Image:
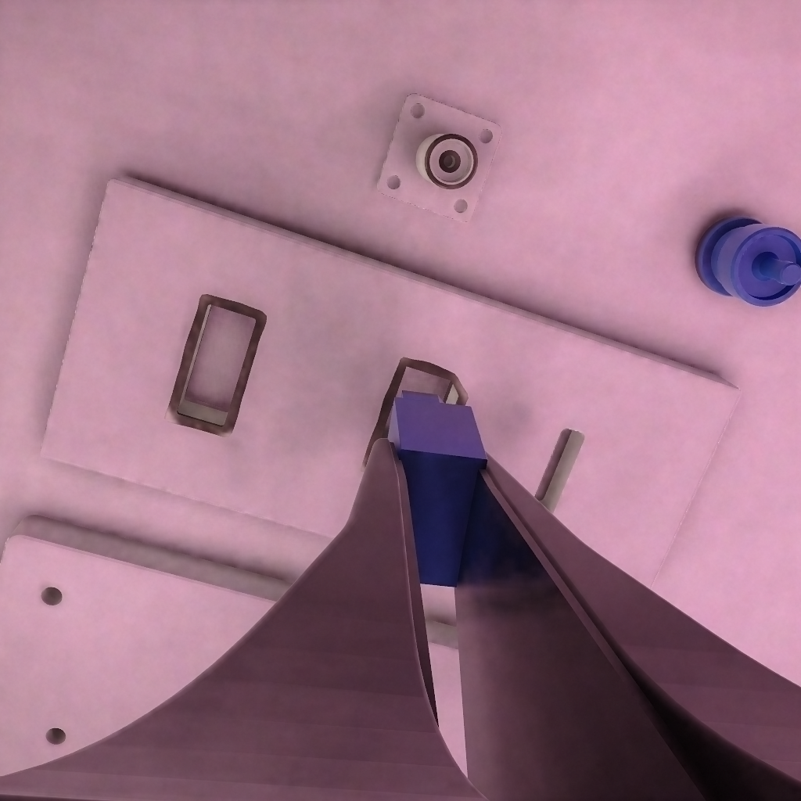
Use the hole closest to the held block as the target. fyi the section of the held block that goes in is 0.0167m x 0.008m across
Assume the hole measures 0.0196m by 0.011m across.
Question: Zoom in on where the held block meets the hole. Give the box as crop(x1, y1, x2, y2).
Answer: crop(320, 310, 560, 550)
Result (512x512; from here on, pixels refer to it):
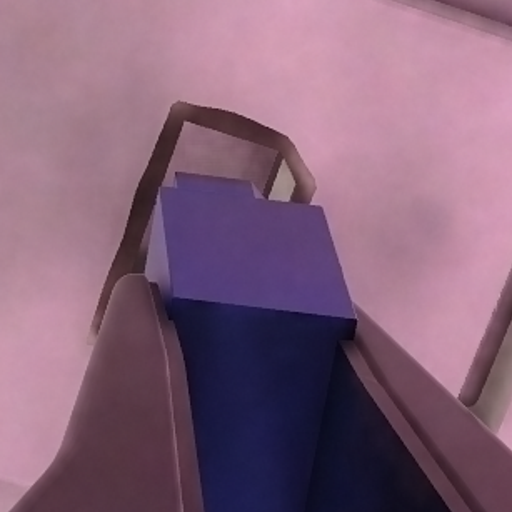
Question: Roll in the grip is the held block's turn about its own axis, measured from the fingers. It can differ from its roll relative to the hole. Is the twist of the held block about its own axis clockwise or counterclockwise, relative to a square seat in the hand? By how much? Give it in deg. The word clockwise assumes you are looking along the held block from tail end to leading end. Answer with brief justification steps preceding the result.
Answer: Across its leading end, its midline runs from (158, 269) to (258, 281)
Square in the fingers, that would run from (158, 270) to (258, 280)
So it's rolled about 1° clockwise
Answer: 1 degree clockwise
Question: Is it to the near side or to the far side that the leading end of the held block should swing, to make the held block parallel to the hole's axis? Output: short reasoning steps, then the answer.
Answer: Leading end at (208, 275)
20 mm back along its center line: (230, 403)
If it were straight, that would be at (238, 373)
The difference has a component of 27.4 px to the far side
At about 13.57 px/mm, that's 27.4 / 13.57 = 2.0 mm
Its tail end leans asin(2.0 / 20) = 6° that way, so its leading end points to the near side
Answer: Far side
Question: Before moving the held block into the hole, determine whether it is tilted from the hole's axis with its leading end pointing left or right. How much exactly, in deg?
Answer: 3 degrees right
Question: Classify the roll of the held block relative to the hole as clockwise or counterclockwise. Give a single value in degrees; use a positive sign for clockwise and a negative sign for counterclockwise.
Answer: -11
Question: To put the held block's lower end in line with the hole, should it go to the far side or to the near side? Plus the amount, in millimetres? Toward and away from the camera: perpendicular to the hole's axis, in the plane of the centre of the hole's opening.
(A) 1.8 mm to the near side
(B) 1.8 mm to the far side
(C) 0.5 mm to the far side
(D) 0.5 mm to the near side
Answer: B
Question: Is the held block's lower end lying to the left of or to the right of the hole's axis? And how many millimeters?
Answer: 0.6 mm left
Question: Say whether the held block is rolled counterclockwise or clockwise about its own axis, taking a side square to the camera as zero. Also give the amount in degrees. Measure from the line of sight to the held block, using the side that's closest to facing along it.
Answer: 18 degrees clockwise
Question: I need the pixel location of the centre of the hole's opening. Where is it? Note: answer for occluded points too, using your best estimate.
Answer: (206, 246)
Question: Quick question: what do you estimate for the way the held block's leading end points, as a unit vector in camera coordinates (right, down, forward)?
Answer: [-0.05, -0.40, 0.92]
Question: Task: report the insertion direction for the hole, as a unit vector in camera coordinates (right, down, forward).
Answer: [-0.08, -0.29, 0.95]
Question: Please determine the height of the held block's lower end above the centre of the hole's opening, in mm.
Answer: 11.8
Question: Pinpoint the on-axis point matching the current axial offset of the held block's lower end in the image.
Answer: (221, 294)
